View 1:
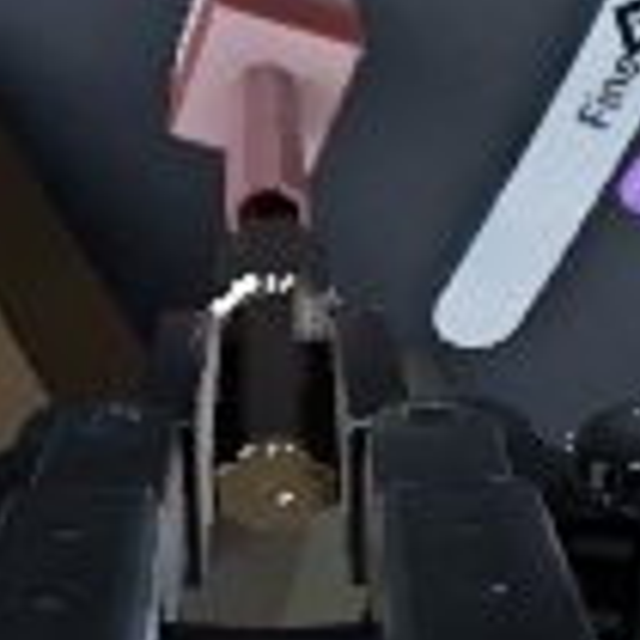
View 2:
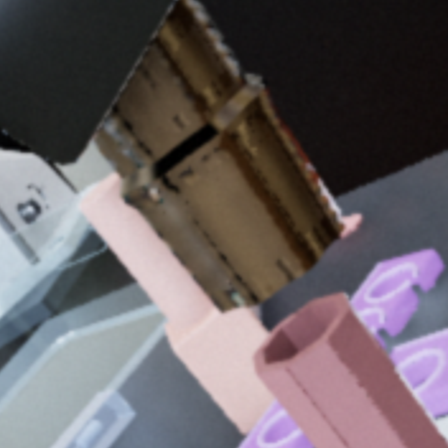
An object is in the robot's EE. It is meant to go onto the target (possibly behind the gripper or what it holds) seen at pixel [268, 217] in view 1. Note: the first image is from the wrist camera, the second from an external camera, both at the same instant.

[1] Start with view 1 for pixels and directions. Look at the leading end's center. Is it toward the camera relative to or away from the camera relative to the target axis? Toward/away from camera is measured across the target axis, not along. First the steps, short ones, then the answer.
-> View 1: leading end at (272, 260), target at (268, 217)
View 2: leading end at (279, 261), target at (300, 332)
Let g be the gap along the axis, d the offset away from view 1's camera, and s the offset to the right in view 1
s ≈ 0.5 mm
In view 1 it looks 6.6 mm out along the axis: 0.53 g + 0.85 d = 6.6
In view 2 it looks 7.3 mm out along the axis: 0.94 g - 0.07 d + 0.35 s = 7.3
Solving: g = 7.8 mm, d = 2.9 mm
Answer: Away

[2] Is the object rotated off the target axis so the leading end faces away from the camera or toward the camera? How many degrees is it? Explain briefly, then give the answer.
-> Leading end at (272, 260)
30 mm back along its center line: (275, 392)
If it were straight, that would be at (276, 389)
The difference has a component of 2.9 px away from the camera
At about 5.76 px/mm, that's 2.9 / 5.76 = 0.5 mm
Its tail end leans asin(0.5 / 30) = 1° that way, so its leading end points toward the camera
Answer: Toward, 1 degree

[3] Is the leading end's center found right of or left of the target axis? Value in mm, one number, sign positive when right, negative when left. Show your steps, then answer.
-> Leading end at (272, 260), target at (268, 217)
Gap along the axis ≈ 7.9 mm
Pushed straight on, it lands at (271, 232)
Its miss has a component of 3.3 px right
Scale that way ≈ 6.46 px/mm
Offset = 3.3 / 6.46 = 0.5 mm
Answer: +0.5
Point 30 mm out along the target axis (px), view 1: (270, 336)
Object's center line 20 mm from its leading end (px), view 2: (166, 101)
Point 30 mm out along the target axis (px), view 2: (127, 104)
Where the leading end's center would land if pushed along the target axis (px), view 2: (320, 316)
